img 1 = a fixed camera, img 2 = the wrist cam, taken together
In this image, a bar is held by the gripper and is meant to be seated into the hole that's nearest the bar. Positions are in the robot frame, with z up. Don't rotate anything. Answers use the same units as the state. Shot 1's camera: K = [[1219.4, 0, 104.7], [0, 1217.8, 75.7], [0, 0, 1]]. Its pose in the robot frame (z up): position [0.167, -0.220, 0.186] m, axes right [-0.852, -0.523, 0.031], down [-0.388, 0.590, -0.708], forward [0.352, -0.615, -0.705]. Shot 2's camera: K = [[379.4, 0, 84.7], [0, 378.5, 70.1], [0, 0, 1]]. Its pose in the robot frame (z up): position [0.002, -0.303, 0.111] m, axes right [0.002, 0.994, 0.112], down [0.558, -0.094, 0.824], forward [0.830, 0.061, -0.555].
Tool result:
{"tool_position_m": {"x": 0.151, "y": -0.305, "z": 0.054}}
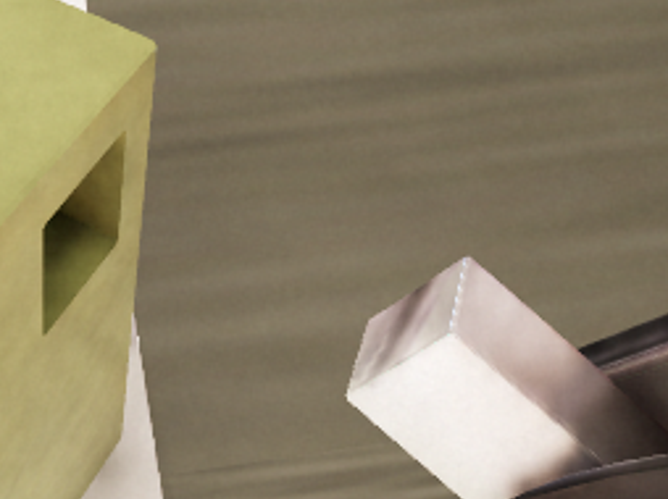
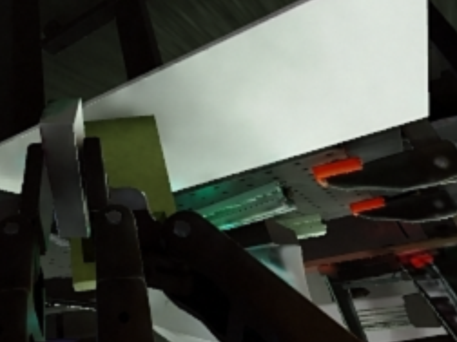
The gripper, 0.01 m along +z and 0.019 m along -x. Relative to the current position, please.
{"x": -0.019, "y": 0.000, "z": 0.010}
